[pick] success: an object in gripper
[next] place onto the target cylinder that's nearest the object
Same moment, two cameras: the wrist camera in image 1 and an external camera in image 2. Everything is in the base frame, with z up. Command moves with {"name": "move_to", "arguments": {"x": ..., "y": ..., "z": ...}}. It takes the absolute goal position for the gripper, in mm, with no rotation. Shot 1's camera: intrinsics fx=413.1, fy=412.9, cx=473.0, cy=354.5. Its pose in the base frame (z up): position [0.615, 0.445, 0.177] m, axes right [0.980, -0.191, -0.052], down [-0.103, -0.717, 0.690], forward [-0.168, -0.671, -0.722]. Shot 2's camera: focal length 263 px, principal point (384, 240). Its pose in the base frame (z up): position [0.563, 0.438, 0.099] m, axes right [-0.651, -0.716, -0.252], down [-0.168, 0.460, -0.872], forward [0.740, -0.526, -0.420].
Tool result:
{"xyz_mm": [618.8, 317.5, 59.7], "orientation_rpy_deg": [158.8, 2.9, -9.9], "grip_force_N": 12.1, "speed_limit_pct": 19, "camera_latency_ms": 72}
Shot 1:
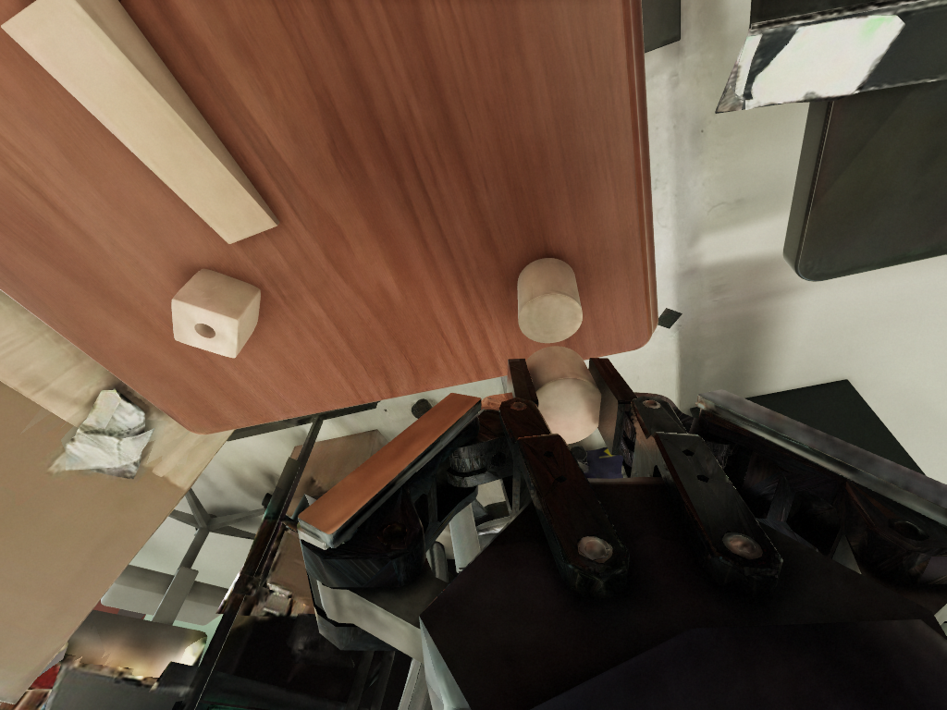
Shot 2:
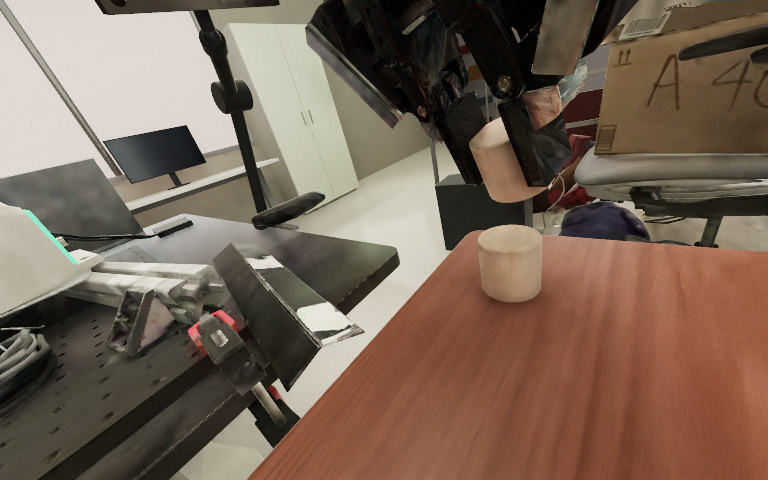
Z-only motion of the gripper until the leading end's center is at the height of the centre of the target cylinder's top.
{"name": "move_to", "arguments": {"x": 618.8, "y": 317.5, "z": 36.4}}

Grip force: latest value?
12.1 N
